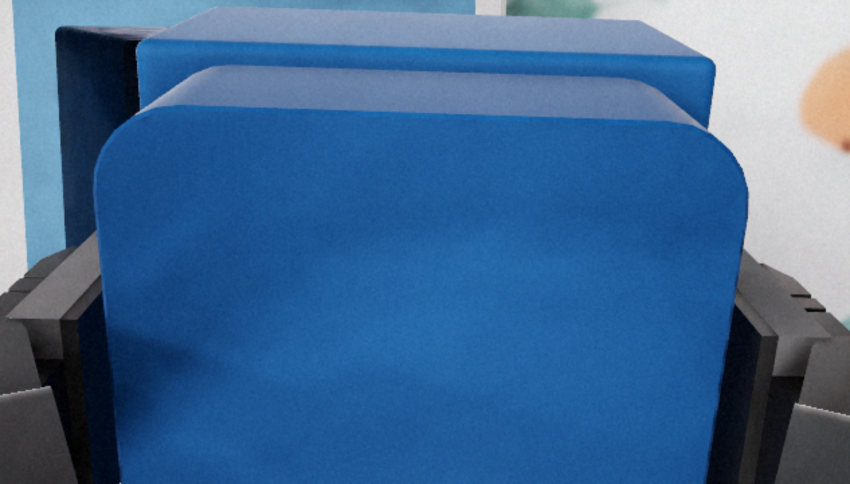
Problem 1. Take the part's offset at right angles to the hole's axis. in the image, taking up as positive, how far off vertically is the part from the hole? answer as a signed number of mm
+1.6 mm

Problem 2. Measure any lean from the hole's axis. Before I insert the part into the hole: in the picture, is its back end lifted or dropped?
Dropped

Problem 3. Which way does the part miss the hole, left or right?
right

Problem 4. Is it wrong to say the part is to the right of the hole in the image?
No

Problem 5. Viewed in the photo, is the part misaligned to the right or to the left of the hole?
Right
